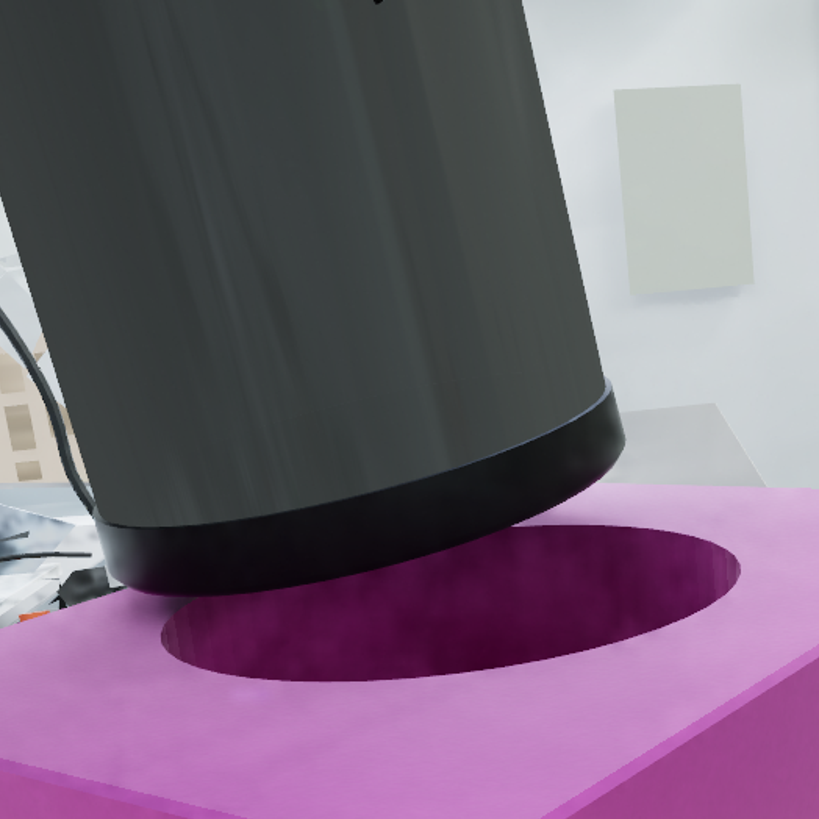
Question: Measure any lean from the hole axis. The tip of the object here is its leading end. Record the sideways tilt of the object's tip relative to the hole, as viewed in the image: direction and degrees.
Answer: Right, 7°

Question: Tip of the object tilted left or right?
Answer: Right

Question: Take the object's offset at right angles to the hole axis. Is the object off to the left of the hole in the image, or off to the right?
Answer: It's off to the left.

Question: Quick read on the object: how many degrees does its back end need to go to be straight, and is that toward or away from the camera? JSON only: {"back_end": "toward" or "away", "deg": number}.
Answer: {"back_end": "away", "deg": 3}

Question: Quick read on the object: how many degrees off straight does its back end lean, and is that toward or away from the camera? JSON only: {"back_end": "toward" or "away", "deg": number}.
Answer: {"back_end": "toward", "deg": 3}

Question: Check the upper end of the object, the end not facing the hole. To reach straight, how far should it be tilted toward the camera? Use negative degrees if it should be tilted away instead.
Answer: -3°

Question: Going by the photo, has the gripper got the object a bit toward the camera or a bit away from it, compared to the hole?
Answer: A bit away from the camera, 21.2 mm.

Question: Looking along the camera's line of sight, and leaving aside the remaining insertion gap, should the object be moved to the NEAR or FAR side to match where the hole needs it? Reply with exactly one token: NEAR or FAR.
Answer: NEAR
